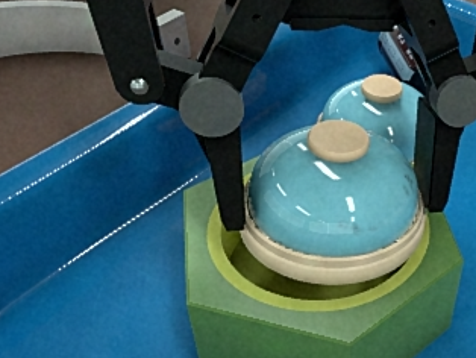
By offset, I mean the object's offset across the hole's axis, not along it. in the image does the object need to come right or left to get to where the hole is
left
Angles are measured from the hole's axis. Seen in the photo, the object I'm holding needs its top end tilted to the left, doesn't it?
Yes
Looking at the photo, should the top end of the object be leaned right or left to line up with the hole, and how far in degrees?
Left, 2°
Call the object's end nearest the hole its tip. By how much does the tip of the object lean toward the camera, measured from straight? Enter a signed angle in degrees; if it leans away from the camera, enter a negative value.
3°
